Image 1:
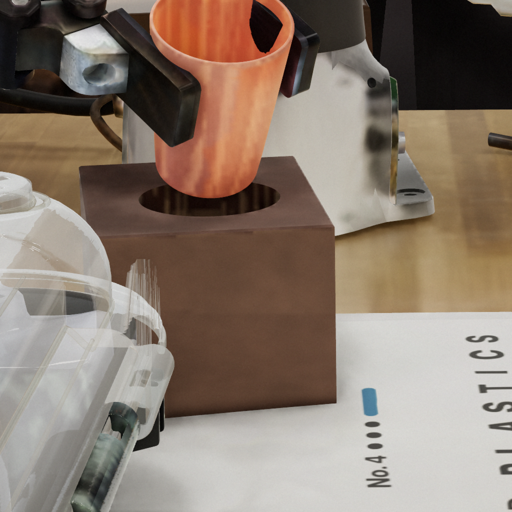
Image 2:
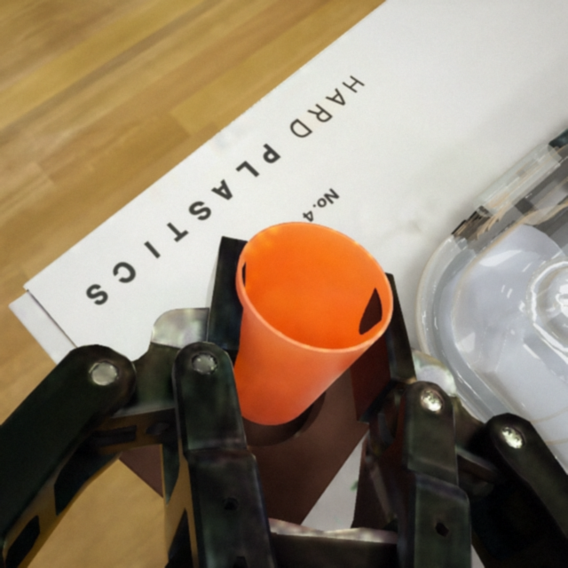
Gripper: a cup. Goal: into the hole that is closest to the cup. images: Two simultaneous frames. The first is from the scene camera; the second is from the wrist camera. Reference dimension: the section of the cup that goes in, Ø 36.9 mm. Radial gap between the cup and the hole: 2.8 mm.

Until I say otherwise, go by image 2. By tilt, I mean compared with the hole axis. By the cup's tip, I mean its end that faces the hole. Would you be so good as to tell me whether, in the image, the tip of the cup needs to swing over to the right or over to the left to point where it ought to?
It needs to swing 12° over to the right.

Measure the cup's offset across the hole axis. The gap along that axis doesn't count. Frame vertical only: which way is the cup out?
Toward the bottom

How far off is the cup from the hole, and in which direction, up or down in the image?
0.9 mm down

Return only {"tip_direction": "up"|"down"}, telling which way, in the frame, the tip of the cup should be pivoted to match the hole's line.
{"tip_direction": "up"}

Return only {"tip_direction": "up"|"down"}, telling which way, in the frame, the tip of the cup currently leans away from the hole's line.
{"tip_direction": "down"}

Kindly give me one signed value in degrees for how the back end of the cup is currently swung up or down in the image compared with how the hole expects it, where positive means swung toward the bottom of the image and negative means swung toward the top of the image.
-22°
